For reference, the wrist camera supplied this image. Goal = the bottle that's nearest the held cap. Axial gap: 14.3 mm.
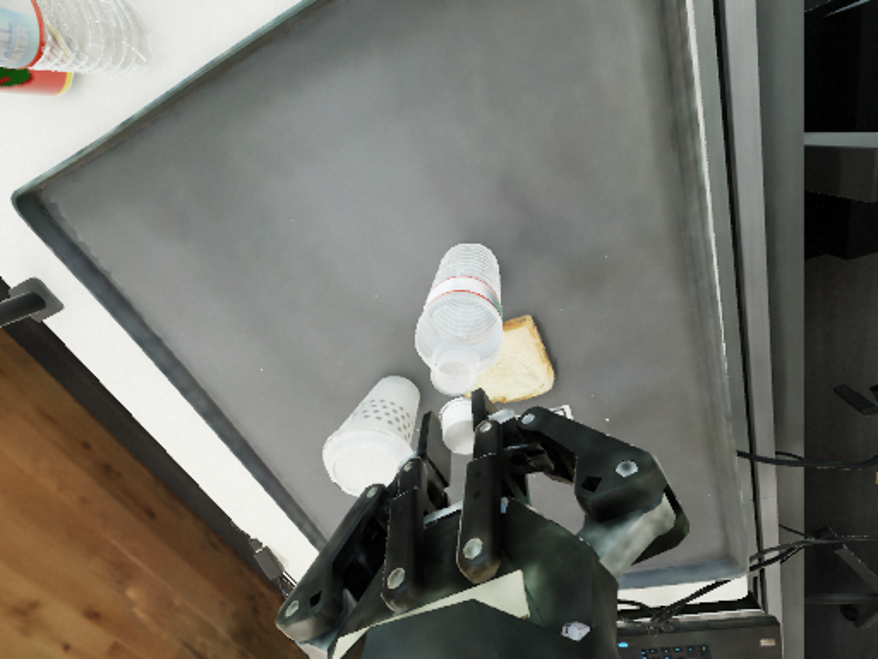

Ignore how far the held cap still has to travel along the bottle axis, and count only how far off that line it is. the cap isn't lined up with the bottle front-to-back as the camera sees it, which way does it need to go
forward, toward the camera

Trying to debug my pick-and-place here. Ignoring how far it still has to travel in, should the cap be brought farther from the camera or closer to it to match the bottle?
Closer

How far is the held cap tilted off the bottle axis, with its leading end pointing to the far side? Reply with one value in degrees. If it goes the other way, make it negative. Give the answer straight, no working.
-1

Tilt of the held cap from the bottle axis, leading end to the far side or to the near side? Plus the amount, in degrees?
Near side, 1°

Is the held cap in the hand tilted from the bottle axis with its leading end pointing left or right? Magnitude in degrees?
Left, 8°

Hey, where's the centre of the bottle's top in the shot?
(454, 378)

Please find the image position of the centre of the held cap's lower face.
(464, 415)

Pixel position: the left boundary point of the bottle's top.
(434, 376)

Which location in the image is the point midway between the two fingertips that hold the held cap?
(461, 414)

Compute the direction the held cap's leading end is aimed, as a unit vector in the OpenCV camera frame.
[-0.04, -0.49, 0.87]

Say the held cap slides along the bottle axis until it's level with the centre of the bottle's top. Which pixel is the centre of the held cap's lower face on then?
(465, 399)

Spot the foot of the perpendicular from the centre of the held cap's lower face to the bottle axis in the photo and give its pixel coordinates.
(452, 393)
